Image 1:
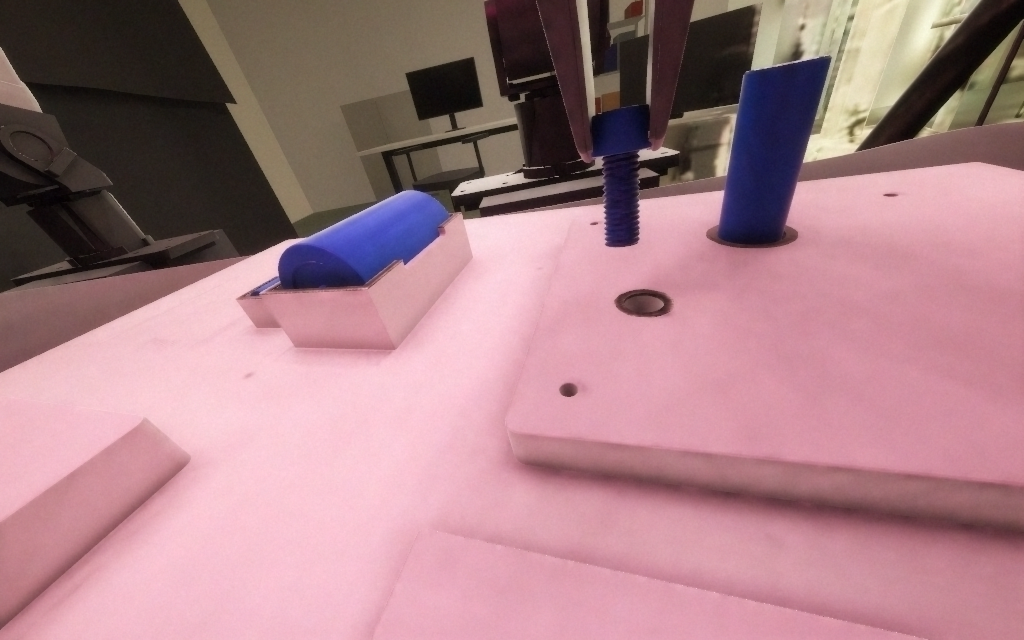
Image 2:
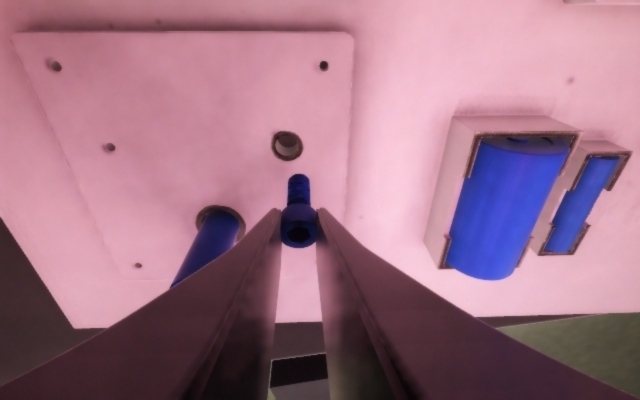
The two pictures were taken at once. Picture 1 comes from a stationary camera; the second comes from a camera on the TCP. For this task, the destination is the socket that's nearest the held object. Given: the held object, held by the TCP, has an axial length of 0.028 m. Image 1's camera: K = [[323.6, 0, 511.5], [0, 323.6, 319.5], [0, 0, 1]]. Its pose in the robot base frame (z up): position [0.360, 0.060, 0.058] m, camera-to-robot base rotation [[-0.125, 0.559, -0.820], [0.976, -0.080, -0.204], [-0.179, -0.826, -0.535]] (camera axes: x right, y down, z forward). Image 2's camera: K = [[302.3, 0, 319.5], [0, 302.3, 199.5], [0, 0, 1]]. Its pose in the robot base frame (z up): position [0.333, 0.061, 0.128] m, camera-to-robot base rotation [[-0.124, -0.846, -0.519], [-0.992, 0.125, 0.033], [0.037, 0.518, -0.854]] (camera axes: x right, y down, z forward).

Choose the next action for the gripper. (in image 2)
Tilt the held object's tail end 2° left and 8° toward the camera, pivoting on its leading end. Shift the held object 6 mm left and 9 mm toward the camera. Then push it straight in.
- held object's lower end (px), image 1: [621, 243]
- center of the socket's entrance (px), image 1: [643, 302]
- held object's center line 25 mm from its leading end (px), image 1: [619, 127]
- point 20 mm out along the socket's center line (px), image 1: [647, 218]
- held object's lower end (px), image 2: [298, 181]
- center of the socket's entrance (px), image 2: [286, 146]
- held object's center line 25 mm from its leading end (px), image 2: [298, 228]
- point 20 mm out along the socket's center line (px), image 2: [283, 168]
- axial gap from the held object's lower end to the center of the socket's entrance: 11 mm
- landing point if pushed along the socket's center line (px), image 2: [299, 169]
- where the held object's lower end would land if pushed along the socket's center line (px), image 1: [621, 283]
